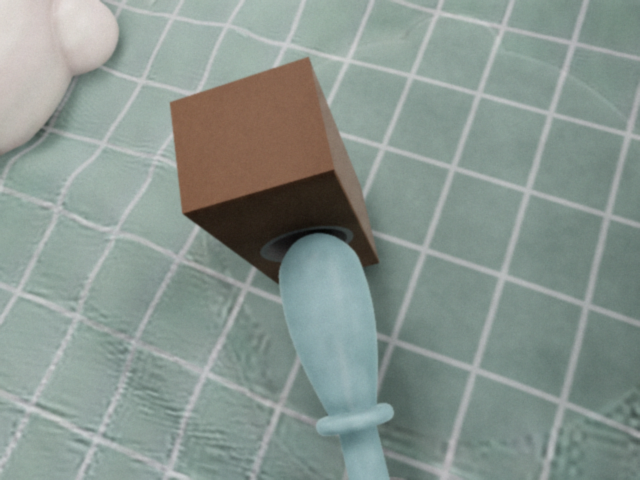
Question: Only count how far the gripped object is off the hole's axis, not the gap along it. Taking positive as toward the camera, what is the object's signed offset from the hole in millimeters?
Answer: +16.8 mm

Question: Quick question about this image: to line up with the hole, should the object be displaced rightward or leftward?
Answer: It should be displaced leftward.

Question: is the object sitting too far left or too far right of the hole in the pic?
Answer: too far right

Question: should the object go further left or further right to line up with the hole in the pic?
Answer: further left

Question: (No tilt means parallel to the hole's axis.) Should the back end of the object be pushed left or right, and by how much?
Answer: Left, 2°

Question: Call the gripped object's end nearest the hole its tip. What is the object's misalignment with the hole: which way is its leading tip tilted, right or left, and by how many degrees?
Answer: Left, 2 degrees

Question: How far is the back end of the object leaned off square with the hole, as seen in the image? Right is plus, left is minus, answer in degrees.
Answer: 2°

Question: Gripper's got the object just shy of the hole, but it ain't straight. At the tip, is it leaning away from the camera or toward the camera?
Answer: Toward
